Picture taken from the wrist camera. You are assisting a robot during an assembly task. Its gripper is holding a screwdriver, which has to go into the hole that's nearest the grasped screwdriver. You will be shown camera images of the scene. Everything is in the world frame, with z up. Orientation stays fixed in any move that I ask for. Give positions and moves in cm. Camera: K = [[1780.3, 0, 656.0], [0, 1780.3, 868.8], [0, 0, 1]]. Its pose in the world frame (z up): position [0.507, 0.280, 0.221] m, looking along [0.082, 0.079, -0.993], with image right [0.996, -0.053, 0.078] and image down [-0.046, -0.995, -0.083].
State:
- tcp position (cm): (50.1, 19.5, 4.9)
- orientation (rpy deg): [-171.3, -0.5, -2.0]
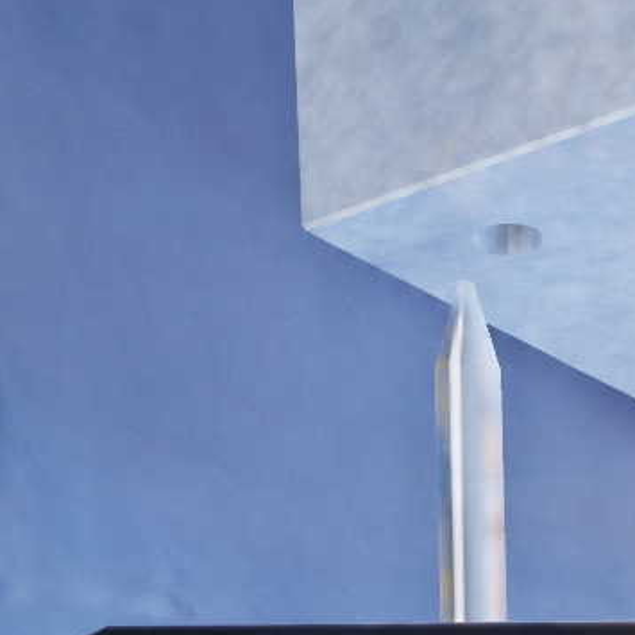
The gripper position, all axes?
(50.1, 19.5, 4.9)
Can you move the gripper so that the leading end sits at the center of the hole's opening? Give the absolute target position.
(50.5, 20.1, 4.6)
